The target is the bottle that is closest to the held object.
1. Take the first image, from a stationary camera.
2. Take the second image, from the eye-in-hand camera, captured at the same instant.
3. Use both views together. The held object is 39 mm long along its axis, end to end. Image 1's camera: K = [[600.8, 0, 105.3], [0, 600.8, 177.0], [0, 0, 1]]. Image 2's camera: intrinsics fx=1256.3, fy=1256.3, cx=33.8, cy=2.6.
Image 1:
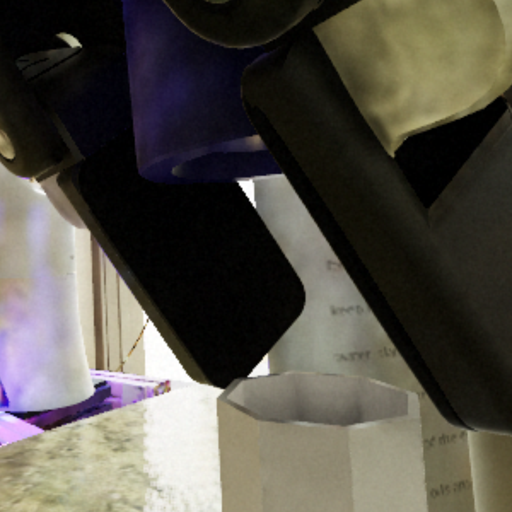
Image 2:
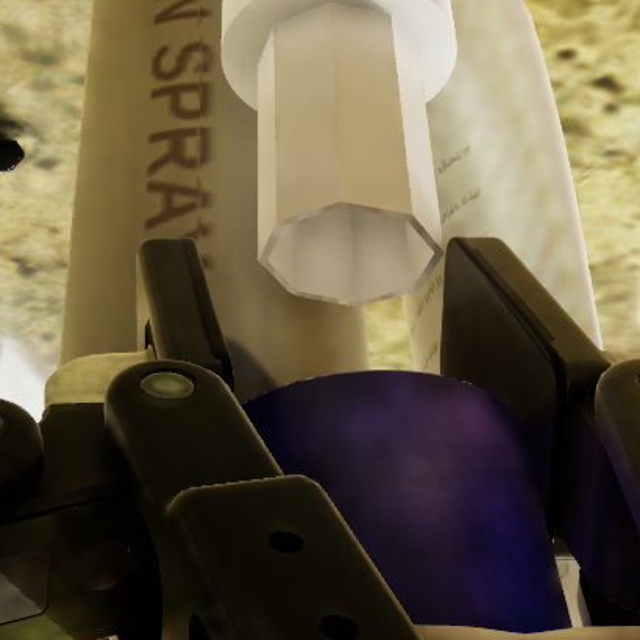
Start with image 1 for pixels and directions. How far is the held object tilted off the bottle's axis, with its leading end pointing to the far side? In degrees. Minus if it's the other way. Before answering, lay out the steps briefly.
Leading end at (284, 158)
10 mm back along its center line: (272, 79)
If it were straight, that would be at (279, 76)
The difference has a component of 1.2 px to the far side
At about 1.77 px/mm, that's 1.2 / 1.77 = 0.7 mm
Its back end leans asin(0.7 / 10) = 4° that way, so its leading end points to the near side
Final answer: -4
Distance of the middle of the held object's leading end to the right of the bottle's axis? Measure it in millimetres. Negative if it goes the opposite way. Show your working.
Leading end at (284, 158), bottle at (316, 395)
Gap along the axis ≈ 28.6 mm
Pushed straight on, it lands at (299, 403)
Its miss has a component of 17.2 px left
Scale that way ≈ 8.89 px/mm
Offset = 17.2 / 8.89 = 1.9 mm
Final answer: -1.9
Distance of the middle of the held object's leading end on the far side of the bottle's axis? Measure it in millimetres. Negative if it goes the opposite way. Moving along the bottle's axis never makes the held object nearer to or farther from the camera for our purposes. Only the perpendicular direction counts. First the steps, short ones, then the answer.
Image 1: leading end at (284, 158), bottle at (316, 395)
Image 2: leading end at (359, 448), bottle at (349, 256)
Let g be the gap along the axis, d the offset away from image 1's camera, and s the offset to the right in image 1
s ≈ -1.9 mm
In image 1 it looks 26.6 mm out along the axis: 0.96 g + 0.27 d = 26.6
In image 2 it looks -0.2 mm across the axis (right is positive): 0.57 d - 0.82 s = -0.2
Solving: g = 28.6 mm, d = -3.1 mm
Final answer: -3.1
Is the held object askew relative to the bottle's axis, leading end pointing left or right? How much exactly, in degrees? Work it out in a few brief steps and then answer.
Leading end at (284, 158)
10 mm back along its center line: (272, 79)
If it were straight, that would be at (279, 76)
The difference has a component of 7.2 px left
At about 8.56 px/mm, that's 7.2 / 8.56 = 0.8 mm
Its back end leans asin(0.8 / 10) = 5° that way, so its leading end points right
Final answer: right, 5°
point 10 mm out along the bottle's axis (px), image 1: (311, 311)
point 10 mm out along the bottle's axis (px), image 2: (353, 323)
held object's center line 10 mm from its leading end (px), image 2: (374, 536)
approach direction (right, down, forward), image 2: [0.12, -0.69, 0.71]
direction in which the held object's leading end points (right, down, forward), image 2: [0.02, -0.69, 0.73]
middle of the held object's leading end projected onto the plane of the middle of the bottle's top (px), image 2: (346, 239)
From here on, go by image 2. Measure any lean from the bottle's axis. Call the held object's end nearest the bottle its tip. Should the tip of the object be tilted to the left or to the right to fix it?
The tip should be tilted to the right.
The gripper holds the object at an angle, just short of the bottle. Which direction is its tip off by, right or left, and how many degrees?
Left, 6 degrees
